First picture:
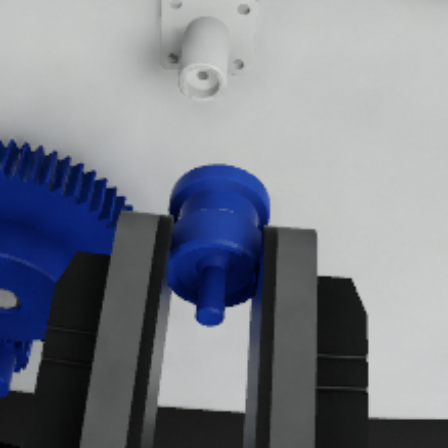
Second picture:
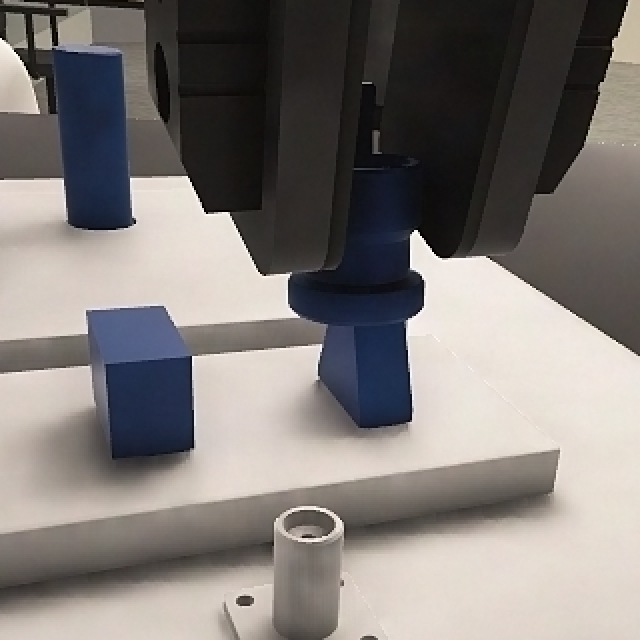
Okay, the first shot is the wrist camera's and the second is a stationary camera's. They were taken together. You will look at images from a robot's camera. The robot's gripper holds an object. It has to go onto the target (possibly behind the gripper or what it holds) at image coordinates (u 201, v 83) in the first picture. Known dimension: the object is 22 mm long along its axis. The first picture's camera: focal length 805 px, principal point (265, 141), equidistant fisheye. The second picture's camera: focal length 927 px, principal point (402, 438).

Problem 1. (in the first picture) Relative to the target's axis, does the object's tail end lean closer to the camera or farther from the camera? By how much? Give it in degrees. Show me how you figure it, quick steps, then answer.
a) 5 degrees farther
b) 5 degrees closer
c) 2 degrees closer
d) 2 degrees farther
Leading end at (220, 200)
20 mm back along its center line: (210, 304)
If it were straight, that would be at (213, 312)
The difference has a component of 7.5 px closer to the camera
At about 4.6 px/mm, that's 7.5 / 4.6 = 1.6 mm
Its tail end leans asin(1.6 / 20) = 5° that way, so its leading end points farther from the camera
Answer: b
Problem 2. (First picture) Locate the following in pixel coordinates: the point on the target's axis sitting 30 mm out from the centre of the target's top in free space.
(188, 213)
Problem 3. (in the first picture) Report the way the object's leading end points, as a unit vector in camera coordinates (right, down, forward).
[0.02, -0.60, 0.80]
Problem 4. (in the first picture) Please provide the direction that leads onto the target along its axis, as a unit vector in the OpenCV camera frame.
[0.00, -0.67, 0.75]
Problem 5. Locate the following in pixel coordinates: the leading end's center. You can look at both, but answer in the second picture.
(356, 307)
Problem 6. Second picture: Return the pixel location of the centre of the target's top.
(309, 523)
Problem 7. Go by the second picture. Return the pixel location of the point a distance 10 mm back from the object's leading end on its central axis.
(356, 212)
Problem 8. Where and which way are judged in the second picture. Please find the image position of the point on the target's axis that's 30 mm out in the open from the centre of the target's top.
(317, 282)
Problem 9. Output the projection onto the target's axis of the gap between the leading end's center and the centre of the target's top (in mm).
26.9
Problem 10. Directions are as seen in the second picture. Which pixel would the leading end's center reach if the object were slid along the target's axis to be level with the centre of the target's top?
(344, 518)
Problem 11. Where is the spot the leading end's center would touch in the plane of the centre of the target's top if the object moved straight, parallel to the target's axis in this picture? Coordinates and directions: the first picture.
(227, 86)
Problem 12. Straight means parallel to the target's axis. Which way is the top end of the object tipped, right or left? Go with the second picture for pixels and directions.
It's tipped left.
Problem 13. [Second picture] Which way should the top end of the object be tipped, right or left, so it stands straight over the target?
It should be tipped right.
